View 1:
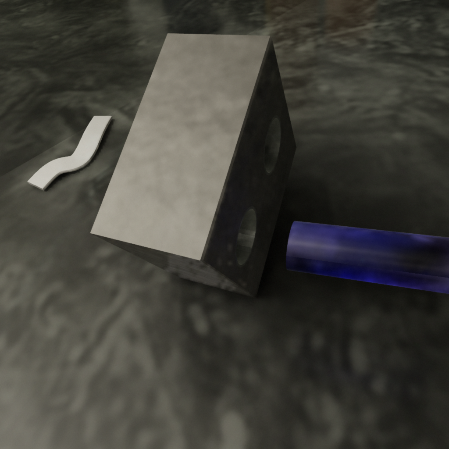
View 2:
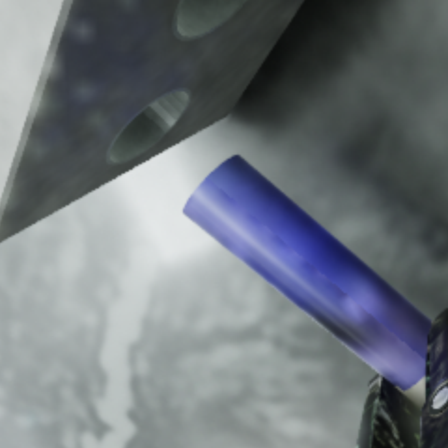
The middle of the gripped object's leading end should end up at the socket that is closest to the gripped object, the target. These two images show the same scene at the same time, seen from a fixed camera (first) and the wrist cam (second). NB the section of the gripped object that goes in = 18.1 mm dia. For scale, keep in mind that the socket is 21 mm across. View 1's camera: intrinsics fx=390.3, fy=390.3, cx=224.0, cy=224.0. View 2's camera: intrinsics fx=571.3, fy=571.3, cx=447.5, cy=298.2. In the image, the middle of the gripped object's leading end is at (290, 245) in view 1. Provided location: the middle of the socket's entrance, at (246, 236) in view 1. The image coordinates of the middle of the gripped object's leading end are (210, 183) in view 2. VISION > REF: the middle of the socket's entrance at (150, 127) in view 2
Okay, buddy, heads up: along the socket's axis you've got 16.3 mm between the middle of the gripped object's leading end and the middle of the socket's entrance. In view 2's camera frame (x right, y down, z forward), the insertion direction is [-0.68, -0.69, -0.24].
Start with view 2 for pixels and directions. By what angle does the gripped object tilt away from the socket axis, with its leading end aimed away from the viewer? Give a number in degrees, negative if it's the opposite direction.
4

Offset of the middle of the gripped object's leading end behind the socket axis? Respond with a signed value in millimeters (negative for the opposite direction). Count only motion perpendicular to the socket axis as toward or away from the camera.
0

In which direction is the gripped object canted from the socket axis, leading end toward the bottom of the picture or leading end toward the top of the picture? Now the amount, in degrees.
Down, 5°

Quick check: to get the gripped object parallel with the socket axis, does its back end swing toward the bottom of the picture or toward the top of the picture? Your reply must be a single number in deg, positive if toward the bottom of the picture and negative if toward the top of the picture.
5
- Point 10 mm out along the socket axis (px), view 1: (272, 242)
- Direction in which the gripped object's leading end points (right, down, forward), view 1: [-0.95, -0.09, 0.31]
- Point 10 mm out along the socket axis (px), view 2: (187, 162)
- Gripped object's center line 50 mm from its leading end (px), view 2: (386, 326)
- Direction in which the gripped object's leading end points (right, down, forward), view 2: [-0.75, -0.64, -0.18]
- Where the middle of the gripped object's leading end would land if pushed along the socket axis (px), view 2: (150, 126)
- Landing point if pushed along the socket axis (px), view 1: (247, 236)
